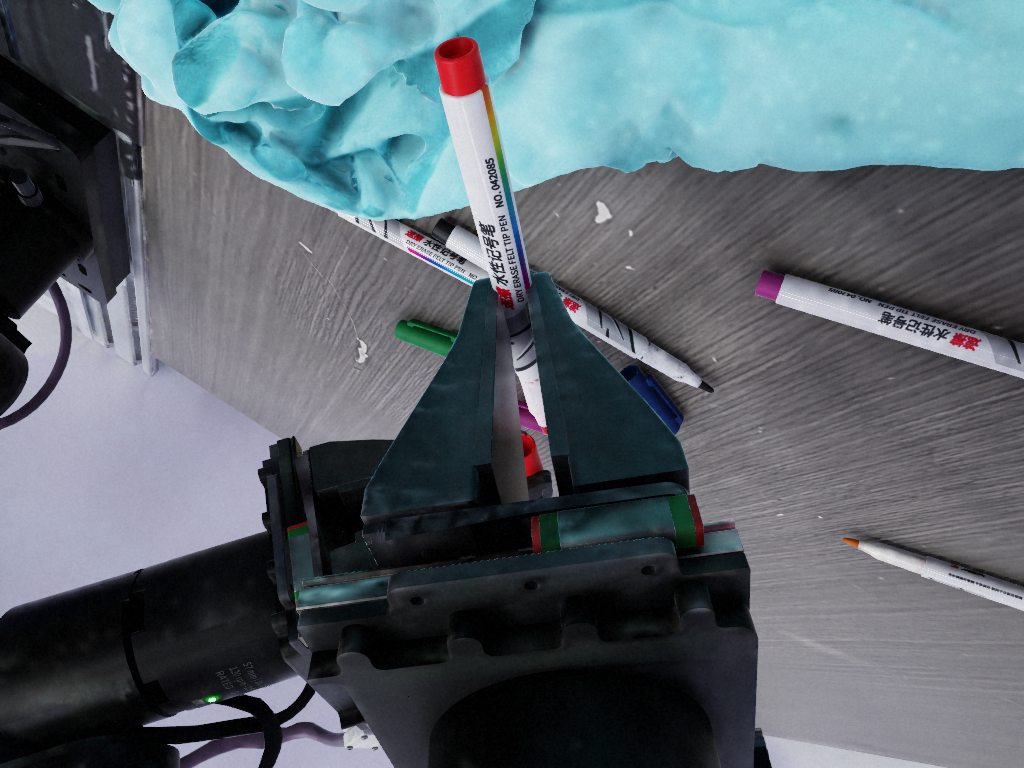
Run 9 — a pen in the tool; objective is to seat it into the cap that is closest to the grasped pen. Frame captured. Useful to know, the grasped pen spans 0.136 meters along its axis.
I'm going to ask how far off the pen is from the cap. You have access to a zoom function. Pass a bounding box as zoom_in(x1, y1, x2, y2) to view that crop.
zoom_in(490, 350, 620, 480)
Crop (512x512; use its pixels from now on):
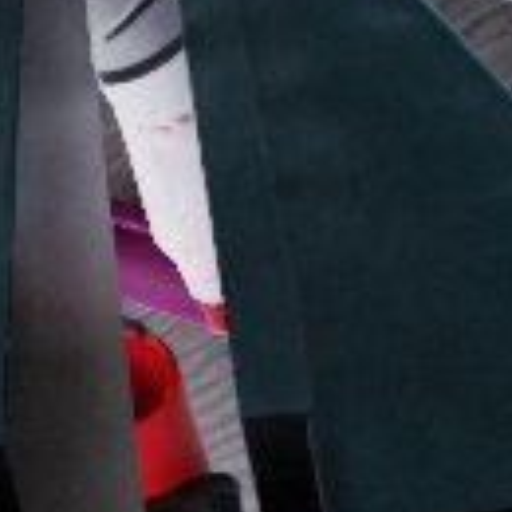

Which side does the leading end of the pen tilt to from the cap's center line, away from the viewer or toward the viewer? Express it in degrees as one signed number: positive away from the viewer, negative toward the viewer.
0

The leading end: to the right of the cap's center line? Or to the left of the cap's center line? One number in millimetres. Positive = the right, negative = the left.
10

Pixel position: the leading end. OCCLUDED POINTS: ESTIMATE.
x=226, y=328

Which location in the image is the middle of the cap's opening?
x=117, y=379

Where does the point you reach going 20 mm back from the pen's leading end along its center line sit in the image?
x=194, y=192

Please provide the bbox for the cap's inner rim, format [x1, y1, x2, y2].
[66, 334, 169, 424]

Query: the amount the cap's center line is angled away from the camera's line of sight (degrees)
34

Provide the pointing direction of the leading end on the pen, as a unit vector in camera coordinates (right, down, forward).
[0.16, 0.59, 0.79]

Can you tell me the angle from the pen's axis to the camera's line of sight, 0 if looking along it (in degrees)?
34

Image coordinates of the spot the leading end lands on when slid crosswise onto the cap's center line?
x=106, y=340

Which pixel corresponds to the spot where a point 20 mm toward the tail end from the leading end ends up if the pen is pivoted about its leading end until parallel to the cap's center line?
x=193, y=190

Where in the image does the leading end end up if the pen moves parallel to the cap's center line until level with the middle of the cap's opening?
x=235, y=367

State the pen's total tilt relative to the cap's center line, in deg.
0
